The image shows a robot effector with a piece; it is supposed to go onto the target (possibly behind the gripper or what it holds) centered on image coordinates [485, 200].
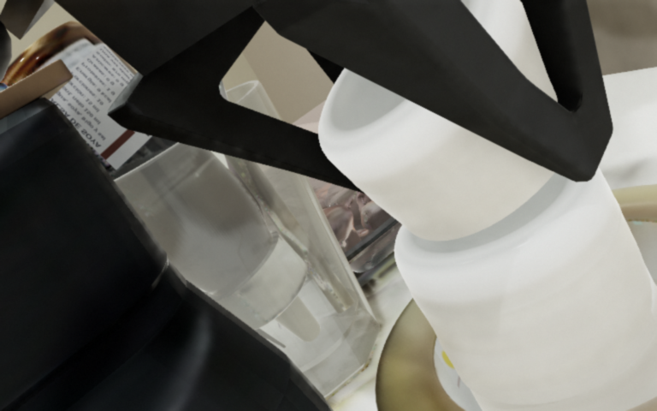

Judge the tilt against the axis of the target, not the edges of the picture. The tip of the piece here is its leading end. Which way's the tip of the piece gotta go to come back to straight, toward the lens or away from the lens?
Toward
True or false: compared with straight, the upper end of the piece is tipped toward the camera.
True
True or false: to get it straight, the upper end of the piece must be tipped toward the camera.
False
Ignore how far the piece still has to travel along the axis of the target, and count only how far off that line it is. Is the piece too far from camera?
Yes
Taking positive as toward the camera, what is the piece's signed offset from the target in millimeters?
-4 mm
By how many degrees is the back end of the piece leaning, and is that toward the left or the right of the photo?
16°, toward the left.
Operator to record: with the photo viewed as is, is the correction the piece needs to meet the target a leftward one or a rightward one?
Leftward
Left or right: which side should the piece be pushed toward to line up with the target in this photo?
left
